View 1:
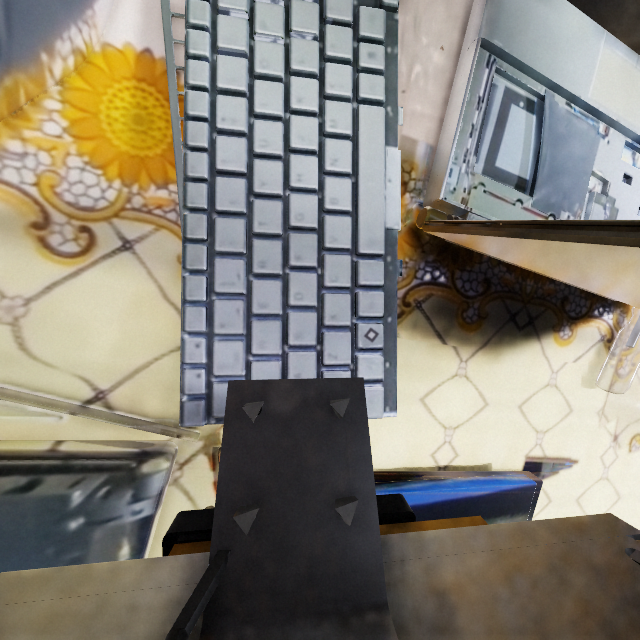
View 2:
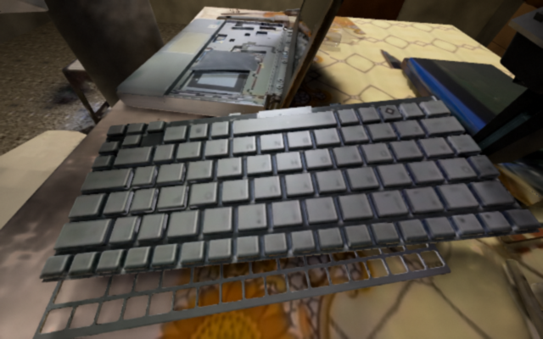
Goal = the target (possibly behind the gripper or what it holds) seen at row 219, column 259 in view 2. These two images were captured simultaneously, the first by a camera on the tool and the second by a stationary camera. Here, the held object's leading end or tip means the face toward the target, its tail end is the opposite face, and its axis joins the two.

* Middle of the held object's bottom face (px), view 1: (299, 165)
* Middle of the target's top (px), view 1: (267, 175)
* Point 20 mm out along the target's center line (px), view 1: (267, 158)
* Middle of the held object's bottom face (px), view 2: (280, 167)
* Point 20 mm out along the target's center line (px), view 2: (259, 208)
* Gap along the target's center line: 45.6 mm
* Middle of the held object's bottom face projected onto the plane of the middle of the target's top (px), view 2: (275, 201)
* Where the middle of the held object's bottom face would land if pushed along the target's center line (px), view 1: (290, 200)
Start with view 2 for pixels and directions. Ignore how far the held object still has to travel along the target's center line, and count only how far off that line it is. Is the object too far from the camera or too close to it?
Too far from the camera, by 17.4 mm.
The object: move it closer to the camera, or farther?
Closer
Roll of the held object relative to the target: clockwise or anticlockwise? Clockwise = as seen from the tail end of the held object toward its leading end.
Clockwise
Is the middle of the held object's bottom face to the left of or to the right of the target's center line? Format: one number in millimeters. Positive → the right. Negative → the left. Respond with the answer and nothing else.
12.4
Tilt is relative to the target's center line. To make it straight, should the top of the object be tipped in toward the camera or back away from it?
It should be tipped 7 degrees back away from the camera.
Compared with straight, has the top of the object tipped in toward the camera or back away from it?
It has tipped 7 degrees in toward the camera.
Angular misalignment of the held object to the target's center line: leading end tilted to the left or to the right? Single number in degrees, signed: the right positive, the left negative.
5
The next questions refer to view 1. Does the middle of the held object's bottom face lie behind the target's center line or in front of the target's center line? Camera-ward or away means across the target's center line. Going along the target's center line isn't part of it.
In front
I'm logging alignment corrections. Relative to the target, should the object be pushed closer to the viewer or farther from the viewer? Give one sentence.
It should be pushed farther from the viewer.
